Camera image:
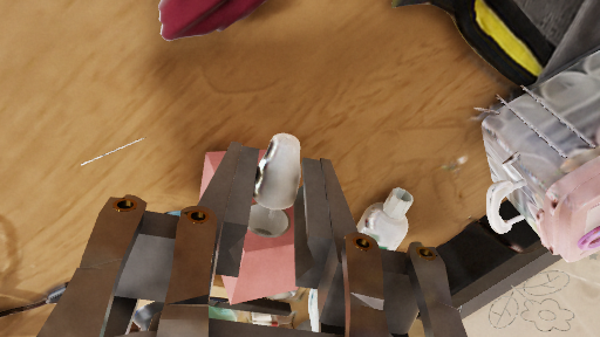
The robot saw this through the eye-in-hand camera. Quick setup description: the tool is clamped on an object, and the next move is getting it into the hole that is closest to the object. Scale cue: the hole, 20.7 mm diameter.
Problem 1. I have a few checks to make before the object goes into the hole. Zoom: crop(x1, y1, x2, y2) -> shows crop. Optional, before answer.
crop(180, 110, 350, 280)
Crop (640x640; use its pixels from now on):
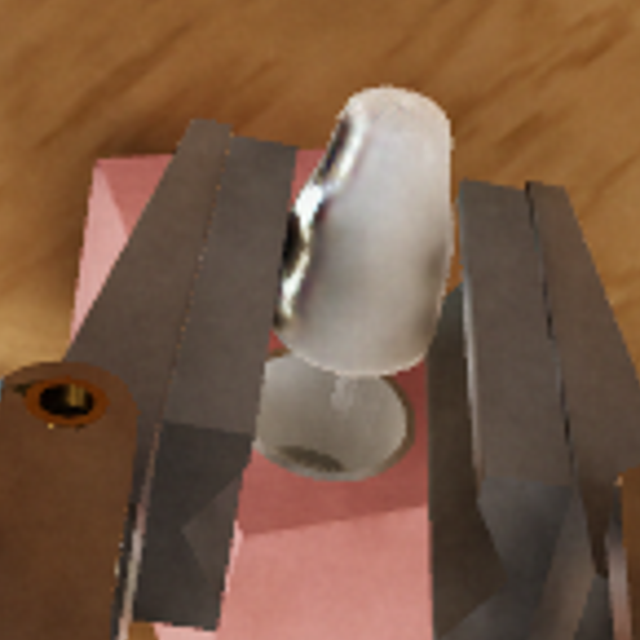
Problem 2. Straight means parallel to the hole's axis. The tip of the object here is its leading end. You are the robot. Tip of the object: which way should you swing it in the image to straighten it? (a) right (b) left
b
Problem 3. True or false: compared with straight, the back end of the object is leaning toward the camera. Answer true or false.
false
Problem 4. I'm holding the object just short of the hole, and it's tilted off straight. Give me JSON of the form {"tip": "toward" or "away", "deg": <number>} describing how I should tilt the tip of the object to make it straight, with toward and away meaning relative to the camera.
{"tip": "away", "deg": 6.2}
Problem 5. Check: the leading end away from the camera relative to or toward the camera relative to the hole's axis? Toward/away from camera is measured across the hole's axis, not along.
toward
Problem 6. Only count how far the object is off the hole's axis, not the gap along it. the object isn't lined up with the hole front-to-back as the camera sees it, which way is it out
forward, toward the camera
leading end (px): (347, 331)
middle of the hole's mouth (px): (325, 410)
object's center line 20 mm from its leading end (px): (385, 187)
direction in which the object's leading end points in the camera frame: [-0.24, 0.83, 0.50]
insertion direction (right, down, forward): [-0.25, 0.76, 0.59]
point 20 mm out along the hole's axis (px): (360, 292)
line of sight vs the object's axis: 54.6 degrees
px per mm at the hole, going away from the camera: 5.7
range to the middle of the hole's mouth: 18.9 cm
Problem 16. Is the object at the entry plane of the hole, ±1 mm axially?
no
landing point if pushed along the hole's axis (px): (318, 428)
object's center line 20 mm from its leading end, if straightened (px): (386, 199)
